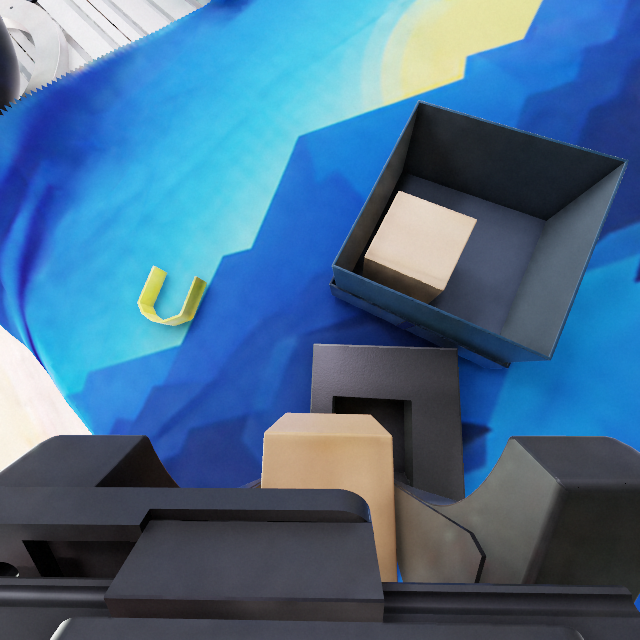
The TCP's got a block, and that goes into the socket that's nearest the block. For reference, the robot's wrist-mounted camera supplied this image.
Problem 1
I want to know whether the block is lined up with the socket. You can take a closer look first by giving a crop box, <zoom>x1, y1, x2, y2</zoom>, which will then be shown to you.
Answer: <zoom>240, 330, 510, 600</zoom>
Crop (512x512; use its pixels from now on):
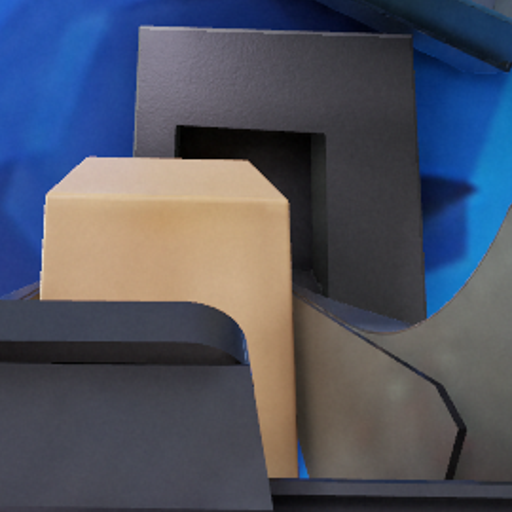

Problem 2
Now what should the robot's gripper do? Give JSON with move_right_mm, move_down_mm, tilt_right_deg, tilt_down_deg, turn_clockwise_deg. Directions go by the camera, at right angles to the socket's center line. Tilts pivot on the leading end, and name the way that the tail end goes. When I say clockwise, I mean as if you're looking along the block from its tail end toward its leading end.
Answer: {"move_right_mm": 30.6, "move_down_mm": -5.9, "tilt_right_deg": -5, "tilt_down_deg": 1, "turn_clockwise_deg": 2}
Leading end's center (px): x=166, y=249
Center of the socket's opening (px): x=248, y=209
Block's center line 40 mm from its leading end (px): x=165, y=298
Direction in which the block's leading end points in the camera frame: [0.03, 0.20, 0.98]

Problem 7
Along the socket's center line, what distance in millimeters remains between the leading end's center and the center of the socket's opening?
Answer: Unclear when looking along the axis: roughly 16 to 39 mm. A side view would settle it.
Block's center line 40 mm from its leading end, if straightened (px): x=152, y=301
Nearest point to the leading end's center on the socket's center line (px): x=255, y=234
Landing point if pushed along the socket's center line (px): x=173, y=222
